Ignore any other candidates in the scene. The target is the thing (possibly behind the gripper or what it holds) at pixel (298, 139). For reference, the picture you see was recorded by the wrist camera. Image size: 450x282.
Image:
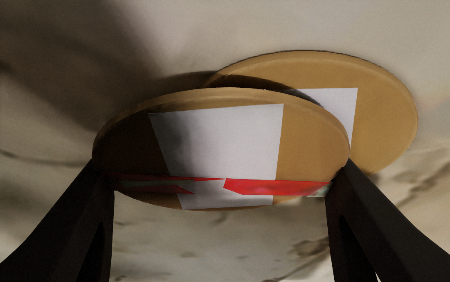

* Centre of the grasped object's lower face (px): (223, 159)
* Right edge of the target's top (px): (415, 140)
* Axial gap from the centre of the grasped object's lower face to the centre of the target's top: 8.4 mm
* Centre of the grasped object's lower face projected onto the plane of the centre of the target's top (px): (225, 128)
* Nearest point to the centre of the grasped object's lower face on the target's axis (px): (298, 169)
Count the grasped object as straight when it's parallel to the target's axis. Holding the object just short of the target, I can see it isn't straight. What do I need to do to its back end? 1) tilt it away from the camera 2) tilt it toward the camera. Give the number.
2
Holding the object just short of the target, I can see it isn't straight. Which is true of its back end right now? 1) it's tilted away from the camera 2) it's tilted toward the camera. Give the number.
1
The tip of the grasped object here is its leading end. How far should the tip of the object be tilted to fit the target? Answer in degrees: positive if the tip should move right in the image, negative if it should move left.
+5°
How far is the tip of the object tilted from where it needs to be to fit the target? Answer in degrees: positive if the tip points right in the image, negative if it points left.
-5°
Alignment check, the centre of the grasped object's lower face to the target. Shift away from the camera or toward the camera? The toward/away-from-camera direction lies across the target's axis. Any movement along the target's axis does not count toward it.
Away
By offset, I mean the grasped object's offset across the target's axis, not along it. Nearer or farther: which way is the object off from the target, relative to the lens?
Nearer
